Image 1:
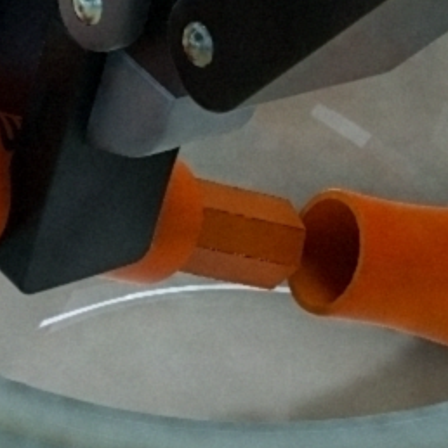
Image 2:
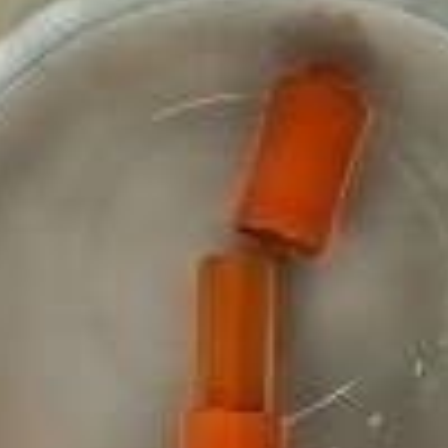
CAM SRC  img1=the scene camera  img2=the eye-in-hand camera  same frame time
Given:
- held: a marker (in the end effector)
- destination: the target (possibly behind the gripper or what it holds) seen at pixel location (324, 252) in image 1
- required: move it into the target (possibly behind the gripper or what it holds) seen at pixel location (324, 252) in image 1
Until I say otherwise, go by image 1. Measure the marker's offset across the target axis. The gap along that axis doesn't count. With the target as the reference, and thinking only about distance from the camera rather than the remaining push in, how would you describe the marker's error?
Further from the camera than the target
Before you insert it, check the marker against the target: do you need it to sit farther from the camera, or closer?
Closer
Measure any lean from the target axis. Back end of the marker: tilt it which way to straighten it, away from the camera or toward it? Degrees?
Away from the camera, 17°
